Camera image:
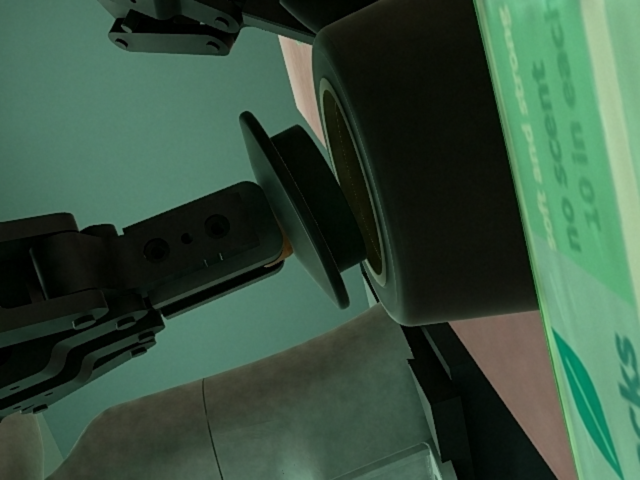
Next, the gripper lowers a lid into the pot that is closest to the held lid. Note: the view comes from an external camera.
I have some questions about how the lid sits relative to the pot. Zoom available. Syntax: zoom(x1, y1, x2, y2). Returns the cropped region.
zoom(150, 30, 510, 390)
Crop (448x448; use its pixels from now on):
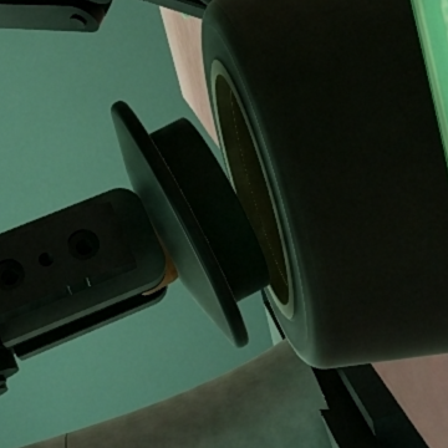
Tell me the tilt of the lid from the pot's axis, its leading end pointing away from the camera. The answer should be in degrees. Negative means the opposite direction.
1
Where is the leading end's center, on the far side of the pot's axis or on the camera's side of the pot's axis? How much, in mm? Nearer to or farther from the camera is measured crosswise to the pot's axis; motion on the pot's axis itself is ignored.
2.0 mm to the camera's side
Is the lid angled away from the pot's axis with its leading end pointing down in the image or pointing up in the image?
up
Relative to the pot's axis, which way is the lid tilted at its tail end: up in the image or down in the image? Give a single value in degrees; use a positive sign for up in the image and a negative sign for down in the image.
-11
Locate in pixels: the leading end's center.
[225, 201]
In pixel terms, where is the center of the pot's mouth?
[250, 190]
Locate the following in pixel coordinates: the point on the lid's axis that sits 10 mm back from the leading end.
[186, 222]
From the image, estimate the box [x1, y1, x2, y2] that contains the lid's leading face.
[182, 116, 271, 284]
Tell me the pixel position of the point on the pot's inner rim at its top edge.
[217, 74]
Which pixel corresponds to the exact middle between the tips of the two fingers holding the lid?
[121, 254]
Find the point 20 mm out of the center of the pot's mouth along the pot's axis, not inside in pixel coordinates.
[165, 215]
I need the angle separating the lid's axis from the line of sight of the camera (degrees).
83
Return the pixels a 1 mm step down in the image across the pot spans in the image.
4.4
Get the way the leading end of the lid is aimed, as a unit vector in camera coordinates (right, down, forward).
[0.88, -0.46, 0.08]
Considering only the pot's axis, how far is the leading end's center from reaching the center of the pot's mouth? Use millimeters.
6.2 mm
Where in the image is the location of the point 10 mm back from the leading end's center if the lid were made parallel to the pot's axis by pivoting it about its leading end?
[182, 214]
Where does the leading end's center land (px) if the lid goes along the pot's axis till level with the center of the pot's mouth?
[252, 193]
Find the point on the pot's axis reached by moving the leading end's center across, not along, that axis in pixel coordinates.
[224, 198]
